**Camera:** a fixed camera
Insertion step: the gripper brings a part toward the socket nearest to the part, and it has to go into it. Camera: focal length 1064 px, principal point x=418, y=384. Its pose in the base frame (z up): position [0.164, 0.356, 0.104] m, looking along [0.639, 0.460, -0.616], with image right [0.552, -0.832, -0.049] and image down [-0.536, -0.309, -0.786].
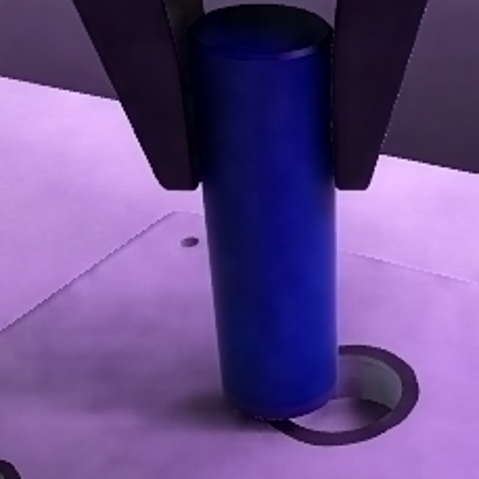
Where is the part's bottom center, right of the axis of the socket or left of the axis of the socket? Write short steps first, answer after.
Bottom at x=280, y=384, socket at x=339, y=391
Gap along the axis ≈ 1.9 mm
Pushed straight in, it lands at x=282, y=395
Its miss has a component of 57.7 px left
Scale that way ≈ 7.3 px/mm
Offset = 57.7 / 7.3 = 7.9 mm
So: left
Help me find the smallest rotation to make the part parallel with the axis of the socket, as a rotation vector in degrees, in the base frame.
[-5, -2, 0]
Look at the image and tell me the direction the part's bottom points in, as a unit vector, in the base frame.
[-0.04, 0.08, -1.00]
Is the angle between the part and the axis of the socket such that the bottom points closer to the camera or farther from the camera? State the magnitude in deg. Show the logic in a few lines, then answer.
If it were straight, the part would be seen about 53° from end-on
It's seen about 51° from end-on
Its top leans 53 - 51 = 2° closer to the camera, so its bottom points farther from the camera
So: 2° farther
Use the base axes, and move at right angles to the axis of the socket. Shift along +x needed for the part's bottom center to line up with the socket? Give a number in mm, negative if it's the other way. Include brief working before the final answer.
Move right ≈ 7.9 mm, along [0.68, -0.73, 0.00]
Move farther from the camera ≈ -0.9 mm, along [0.73, 0.68, 0.00]
x: 7.9 × 0.68 + -0.9 × 0.73 = 4.7 mm
So: 4.7
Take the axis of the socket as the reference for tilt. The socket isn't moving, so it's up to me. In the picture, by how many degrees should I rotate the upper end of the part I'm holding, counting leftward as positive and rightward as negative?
5°
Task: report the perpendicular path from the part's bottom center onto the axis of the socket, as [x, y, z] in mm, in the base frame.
[4.7, -6.4, 0.0]
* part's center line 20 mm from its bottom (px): x=273, y=260
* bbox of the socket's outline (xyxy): [277, 354, 401, 431]
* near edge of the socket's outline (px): x=347, y=431
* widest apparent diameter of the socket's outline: 124 px
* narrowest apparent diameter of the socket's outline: 76 px
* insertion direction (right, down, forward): [0.05, 0.79, 0.62]
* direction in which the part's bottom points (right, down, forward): [-0.04, 0.78, 0.63]
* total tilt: 5°
